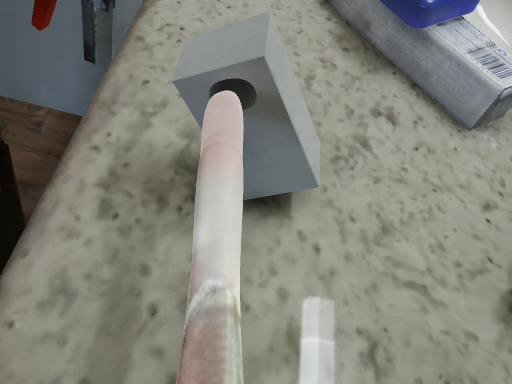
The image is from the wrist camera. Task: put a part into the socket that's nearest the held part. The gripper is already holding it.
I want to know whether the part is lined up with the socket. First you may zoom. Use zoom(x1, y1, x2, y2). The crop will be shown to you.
zoom(140, 50, 290, 200)
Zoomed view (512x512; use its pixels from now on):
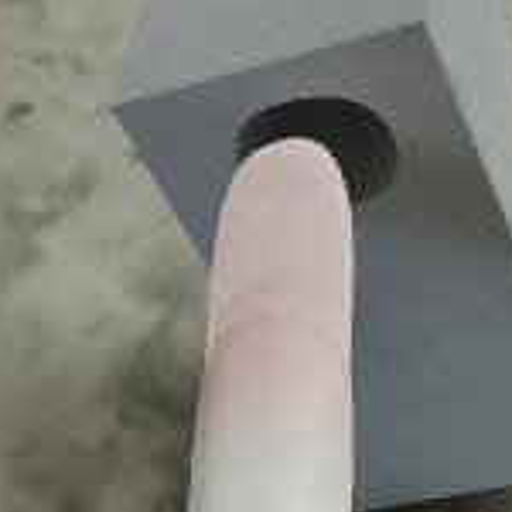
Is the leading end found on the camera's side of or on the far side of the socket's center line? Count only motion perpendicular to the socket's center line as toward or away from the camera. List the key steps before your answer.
Leading end at (288, 160), socket at (316, 155)
Gap along the axis ≈ 0.7 mm
Pushed straight in, it lands at (290, 155)
Its miss has a component of 5.6 px away from the camera
Scale that way ≈ 8.66 px/mm
Offset = 5.6 / 8.66 = 0.6 mm
=> far side
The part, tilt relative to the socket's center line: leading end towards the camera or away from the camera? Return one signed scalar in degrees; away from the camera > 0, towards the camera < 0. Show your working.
If it were straight, the part would be seen about 39° from end-on
It's seen about 35° from end-on
Its back end leans 39 - 35 = 4° towards the camera, so its leading end points away from the camera
=> 4
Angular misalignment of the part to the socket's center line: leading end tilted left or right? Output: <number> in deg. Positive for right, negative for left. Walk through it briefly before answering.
Leading end at (288, 160)
30 mm back along its center line: (276, 383)
If it were straight, that would be at (237, 398)
The difference has a component of 34.8 px right
At about 12.76 px/mm, that's 34.8 / 12.76 = 2.7 mm
Its back end leans asin(2.7 / 30) = 5° that way, so its leading end points left
=> -5
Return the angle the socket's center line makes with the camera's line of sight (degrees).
39
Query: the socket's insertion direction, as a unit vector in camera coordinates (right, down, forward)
[0.09, -0.76, 0.65]
